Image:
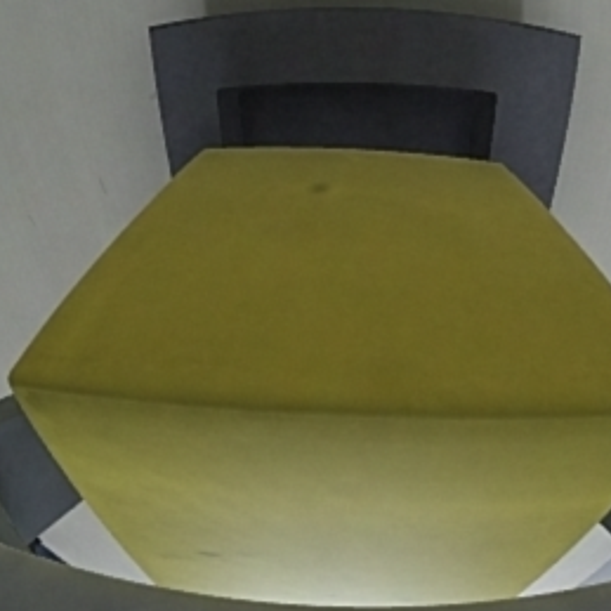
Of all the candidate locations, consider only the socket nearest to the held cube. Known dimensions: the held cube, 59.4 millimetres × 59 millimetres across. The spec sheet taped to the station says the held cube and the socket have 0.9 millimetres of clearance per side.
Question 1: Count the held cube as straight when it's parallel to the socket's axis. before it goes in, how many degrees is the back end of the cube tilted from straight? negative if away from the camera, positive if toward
+2.2°
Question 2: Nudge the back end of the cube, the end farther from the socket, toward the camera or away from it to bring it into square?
Away from it
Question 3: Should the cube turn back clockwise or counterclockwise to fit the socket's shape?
counterclockwise
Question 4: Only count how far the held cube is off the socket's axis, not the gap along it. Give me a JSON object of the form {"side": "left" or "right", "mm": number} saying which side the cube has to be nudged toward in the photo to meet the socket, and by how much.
{"side": "right", "mm": 1.7}
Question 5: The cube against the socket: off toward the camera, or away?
away
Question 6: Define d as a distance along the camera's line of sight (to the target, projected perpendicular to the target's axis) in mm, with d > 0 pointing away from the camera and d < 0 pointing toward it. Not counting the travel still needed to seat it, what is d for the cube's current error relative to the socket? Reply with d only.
9.8
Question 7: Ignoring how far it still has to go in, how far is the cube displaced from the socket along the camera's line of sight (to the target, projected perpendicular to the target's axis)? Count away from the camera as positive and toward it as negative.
+9.8 mm
